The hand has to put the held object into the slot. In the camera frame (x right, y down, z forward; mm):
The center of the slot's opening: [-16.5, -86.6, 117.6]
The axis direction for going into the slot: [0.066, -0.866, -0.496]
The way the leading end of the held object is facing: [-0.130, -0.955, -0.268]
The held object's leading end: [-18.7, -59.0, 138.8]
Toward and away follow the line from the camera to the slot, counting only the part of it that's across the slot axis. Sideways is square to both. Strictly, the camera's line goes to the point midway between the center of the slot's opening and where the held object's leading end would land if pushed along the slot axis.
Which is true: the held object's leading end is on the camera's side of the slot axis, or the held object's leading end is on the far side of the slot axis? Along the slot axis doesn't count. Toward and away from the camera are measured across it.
far side
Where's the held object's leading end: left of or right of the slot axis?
right
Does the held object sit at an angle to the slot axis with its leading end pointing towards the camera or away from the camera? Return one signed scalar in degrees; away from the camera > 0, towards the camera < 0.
15.5
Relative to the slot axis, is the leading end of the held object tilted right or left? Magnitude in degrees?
left, 9.4°
